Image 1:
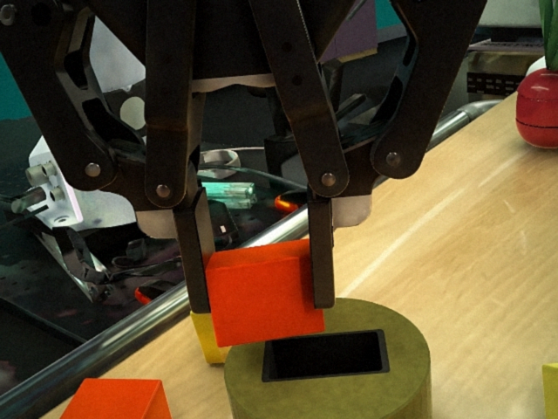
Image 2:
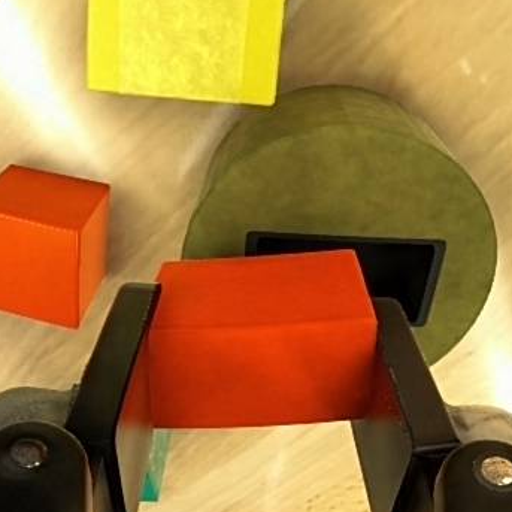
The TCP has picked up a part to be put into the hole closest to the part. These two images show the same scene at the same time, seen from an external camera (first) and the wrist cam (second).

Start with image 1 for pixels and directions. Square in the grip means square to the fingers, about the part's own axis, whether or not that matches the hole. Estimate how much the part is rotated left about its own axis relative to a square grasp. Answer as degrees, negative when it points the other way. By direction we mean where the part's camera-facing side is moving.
-9

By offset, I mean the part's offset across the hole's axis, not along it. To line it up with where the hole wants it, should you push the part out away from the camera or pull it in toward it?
Pull in

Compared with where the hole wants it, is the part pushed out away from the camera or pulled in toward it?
Pushed out

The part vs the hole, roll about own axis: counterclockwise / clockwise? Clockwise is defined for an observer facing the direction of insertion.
counterclockwise

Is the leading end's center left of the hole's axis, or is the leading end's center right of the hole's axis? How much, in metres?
0.0173 m left

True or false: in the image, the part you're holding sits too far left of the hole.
True

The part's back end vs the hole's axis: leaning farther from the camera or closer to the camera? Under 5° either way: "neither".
neither

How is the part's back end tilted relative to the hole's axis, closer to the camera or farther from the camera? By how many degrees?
3° farther
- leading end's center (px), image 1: [270, 325]
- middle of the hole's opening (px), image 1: [324, 354]
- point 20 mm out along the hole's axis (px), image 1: [318, 307]
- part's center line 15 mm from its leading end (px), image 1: [264, 288]
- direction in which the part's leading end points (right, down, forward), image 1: [0.12, 0.92, 0.37]
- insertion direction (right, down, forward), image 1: [0.13, 0.90, 0.42]
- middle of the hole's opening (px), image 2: [342, 283]
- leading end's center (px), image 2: [260, 295]
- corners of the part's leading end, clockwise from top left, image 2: [160, 259], [354, 246], [355, 327], [175, 338]
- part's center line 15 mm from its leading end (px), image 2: [259, 340]
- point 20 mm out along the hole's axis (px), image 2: [353, 340]
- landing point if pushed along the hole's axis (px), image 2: [262, 265]
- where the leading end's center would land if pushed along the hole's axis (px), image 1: [274, 352]

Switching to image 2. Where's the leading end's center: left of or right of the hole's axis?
left

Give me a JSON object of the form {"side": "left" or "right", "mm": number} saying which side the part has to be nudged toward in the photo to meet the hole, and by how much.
{"side": "right", "mm": 17.1}
